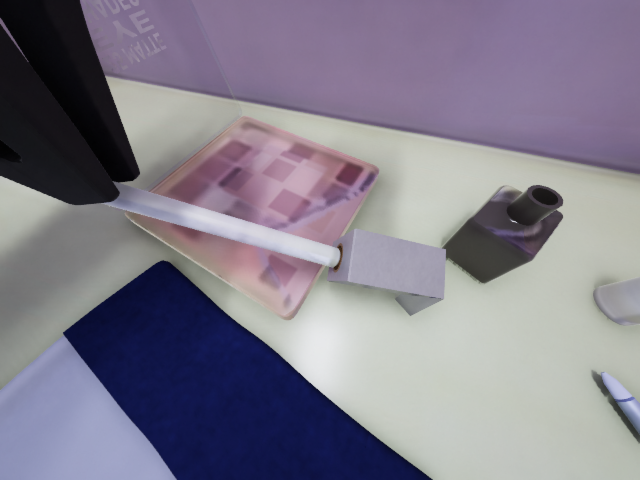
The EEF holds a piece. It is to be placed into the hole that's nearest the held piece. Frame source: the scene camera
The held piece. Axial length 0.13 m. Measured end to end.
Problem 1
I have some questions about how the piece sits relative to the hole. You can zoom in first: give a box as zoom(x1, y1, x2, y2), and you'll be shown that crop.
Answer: zoom(260, 230, 360, 330)
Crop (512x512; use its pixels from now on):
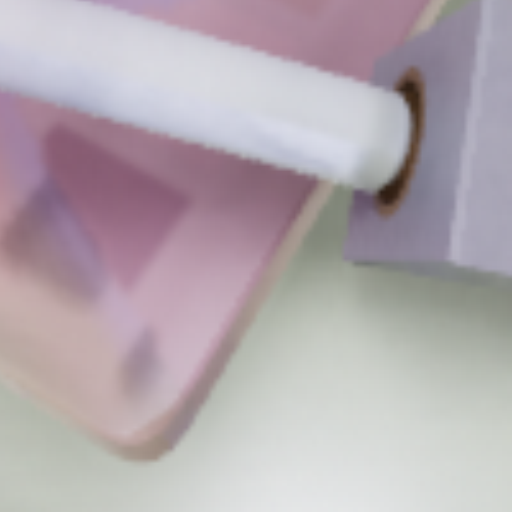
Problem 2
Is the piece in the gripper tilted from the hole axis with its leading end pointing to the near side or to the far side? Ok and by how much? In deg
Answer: far side, 1°
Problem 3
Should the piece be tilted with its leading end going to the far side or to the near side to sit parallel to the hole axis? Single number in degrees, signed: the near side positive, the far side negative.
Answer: 1
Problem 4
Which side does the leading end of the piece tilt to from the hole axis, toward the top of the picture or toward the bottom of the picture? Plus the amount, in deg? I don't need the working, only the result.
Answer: down, 4°
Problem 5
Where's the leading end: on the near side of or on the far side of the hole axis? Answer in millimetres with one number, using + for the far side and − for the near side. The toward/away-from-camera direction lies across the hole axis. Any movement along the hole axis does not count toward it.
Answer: -1.8
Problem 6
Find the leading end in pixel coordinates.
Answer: (398, 146)
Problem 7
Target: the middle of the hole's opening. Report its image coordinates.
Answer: (397, 142)
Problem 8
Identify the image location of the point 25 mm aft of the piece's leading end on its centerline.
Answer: (55, 47)
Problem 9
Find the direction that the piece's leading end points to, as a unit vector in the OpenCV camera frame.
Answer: [0.94, 0.28, 0.20]
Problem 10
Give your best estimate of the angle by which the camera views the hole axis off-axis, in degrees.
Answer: 74°
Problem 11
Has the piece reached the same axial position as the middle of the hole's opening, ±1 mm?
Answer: yes
